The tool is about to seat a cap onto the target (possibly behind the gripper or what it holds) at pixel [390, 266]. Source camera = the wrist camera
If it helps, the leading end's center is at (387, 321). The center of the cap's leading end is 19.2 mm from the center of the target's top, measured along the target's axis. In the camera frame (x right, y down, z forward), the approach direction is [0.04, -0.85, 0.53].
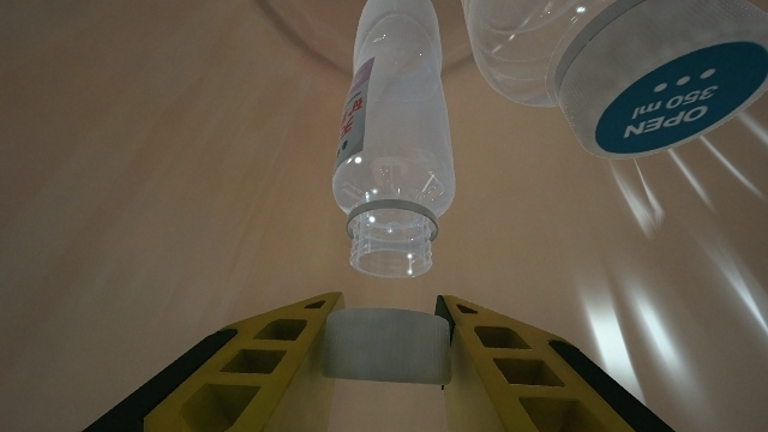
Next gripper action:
Shift the cap 5.3 mm farther from the camera. Then slide it straight on.

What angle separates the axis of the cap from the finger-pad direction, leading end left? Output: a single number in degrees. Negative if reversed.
-1

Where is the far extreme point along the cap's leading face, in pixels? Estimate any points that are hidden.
(387, 330)

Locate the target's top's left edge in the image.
(349, 264)

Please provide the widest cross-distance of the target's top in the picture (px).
83 px

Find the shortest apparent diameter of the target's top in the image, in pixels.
30 px

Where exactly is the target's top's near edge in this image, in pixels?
(391, 248)

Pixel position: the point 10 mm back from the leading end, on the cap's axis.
(386, 360)

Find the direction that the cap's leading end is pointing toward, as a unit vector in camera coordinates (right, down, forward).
[0.05, -0.85, 0.53]

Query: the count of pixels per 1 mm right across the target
2.9

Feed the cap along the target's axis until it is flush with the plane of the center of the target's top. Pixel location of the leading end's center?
(389, 260)

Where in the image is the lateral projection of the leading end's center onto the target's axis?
(388, 324)

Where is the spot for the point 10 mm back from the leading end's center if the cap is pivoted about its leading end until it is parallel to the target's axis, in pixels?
(386, 360)
